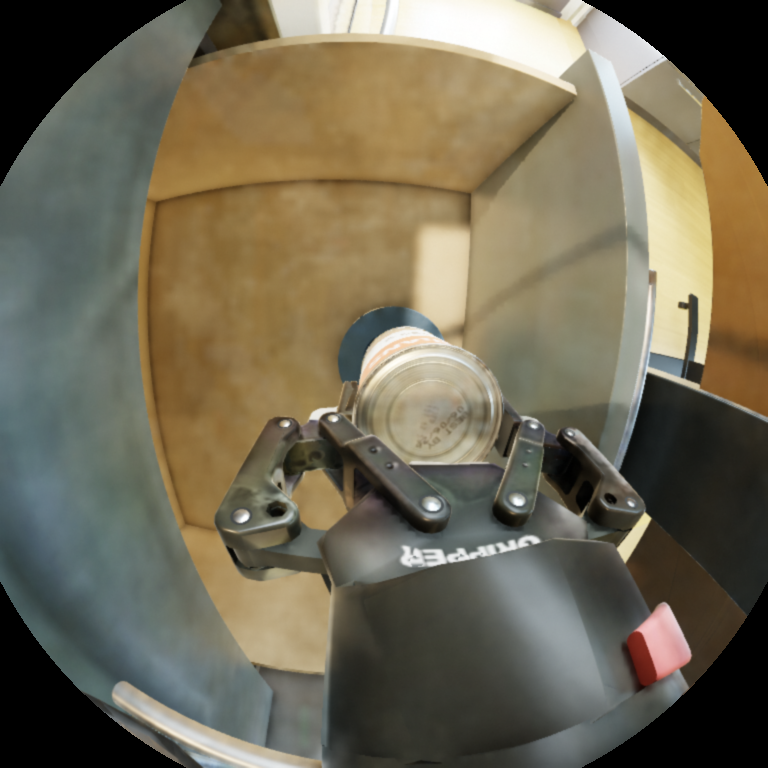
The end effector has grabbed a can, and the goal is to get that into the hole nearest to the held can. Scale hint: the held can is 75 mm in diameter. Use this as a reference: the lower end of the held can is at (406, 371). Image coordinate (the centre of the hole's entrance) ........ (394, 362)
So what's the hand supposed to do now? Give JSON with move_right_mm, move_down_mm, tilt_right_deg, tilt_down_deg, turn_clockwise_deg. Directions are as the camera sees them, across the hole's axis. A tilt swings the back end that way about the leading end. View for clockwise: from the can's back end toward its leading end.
{"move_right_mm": -0.4, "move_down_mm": 12.2, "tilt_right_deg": 2, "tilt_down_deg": 0, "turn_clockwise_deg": 0}
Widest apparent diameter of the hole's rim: 63 px
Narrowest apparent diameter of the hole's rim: 62 px
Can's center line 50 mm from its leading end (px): (414, 387)
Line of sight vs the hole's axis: 12°

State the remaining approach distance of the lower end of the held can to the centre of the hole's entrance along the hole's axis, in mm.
Unclear when looking along the axis: probably 76 to 112 mm. A look from the side would help.
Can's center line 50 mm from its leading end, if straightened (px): (416, 387)
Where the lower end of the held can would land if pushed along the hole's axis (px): (394, 352)
